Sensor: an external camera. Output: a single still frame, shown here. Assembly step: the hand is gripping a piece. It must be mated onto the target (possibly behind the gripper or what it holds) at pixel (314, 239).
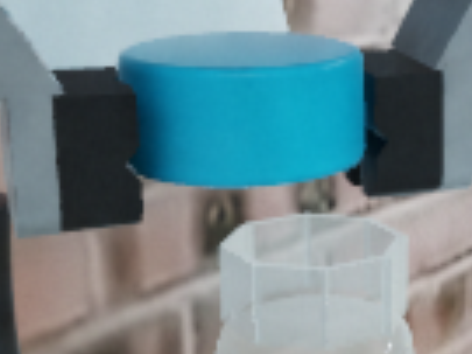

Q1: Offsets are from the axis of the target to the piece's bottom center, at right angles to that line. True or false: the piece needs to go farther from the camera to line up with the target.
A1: True
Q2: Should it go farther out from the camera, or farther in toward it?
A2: Farther out from the camera, 2.6 mm.
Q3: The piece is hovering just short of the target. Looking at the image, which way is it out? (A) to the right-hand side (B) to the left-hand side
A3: B
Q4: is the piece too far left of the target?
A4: yes
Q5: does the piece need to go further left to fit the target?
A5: no
